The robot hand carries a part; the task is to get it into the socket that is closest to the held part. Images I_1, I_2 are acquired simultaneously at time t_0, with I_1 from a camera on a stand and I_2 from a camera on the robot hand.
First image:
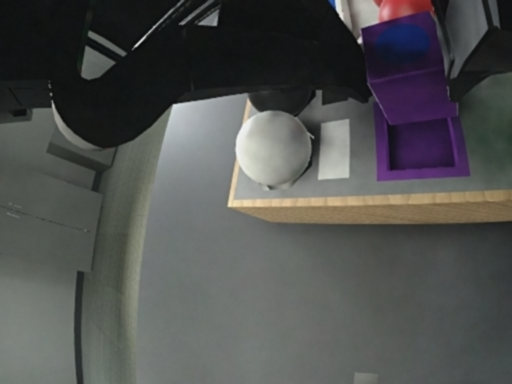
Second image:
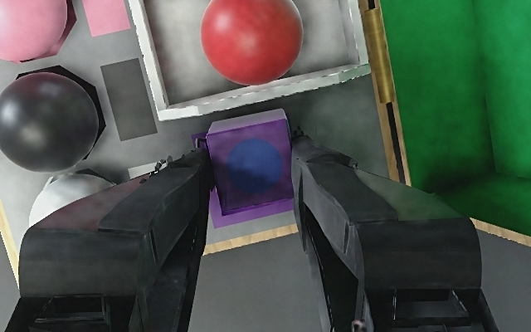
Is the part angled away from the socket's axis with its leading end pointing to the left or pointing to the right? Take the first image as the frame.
right
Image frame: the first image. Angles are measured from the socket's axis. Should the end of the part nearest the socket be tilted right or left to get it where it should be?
left
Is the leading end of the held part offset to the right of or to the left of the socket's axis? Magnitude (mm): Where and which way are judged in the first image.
right, 1.8 mm
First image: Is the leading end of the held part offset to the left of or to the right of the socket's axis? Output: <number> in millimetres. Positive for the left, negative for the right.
-1.8
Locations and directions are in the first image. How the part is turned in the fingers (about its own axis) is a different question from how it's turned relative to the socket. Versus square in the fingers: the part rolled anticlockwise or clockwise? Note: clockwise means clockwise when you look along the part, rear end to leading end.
anticlockwise
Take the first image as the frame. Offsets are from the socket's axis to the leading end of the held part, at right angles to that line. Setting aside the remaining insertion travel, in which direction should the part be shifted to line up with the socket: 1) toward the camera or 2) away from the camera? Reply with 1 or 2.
1
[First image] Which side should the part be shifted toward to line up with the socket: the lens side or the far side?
the lens side
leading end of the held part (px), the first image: (418,91)
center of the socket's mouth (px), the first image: (419,134)
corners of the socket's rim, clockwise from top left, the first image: (382,107), (447,100), (458,166), (385,170)
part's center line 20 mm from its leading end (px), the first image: (403,47)
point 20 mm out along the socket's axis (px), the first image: (414,99)
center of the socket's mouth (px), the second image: (250,171)
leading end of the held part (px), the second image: (254,150)
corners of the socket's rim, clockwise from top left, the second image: (204,142), (281,126), (295,199), (220,216)
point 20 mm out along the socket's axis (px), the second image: (255,184)
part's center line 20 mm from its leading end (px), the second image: (254,164)
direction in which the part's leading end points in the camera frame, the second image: [-0.02, -0.22, 0.97]
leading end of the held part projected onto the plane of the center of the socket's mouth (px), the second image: (251,144)
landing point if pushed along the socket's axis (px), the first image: (421,112)
